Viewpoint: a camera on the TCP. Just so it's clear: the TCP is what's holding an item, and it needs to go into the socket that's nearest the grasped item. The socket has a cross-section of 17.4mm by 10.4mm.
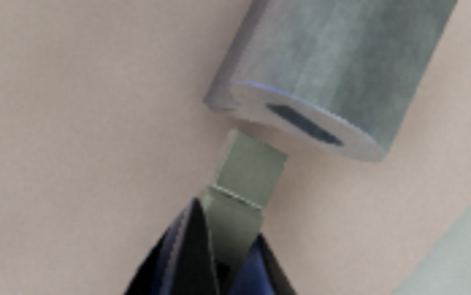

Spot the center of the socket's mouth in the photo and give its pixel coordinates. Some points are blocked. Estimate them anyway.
[305, 125]

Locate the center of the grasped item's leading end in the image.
[260, 142]

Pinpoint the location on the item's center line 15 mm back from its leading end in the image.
[227, 212]

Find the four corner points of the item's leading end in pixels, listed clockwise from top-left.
[230, 128], [238, 128], [290, 155], [280, 155]

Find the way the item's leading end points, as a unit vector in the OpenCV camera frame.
[0.41, -0.90, 0.14]

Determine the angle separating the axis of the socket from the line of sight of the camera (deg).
78

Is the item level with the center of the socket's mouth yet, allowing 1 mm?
no

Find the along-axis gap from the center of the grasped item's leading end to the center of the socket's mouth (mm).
6.9

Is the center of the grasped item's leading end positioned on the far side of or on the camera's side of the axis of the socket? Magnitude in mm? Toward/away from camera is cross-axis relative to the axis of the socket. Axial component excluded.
Unclear from this view: somewhere between 7.0 mm to the camera's side and 5.0 mm to the far side. A closer look or another angle would help.

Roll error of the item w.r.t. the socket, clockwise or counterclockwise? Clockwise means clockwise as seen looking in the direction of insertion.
counterclockwise

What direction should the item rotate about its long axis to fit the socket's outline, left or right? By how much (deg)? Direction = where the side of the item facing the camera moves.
12° right

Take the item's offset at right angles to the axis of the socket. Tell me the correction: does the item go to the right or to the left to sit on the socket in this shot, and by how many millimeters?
To the right, 6.4 millimeters

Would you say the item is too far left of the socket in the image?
Yes
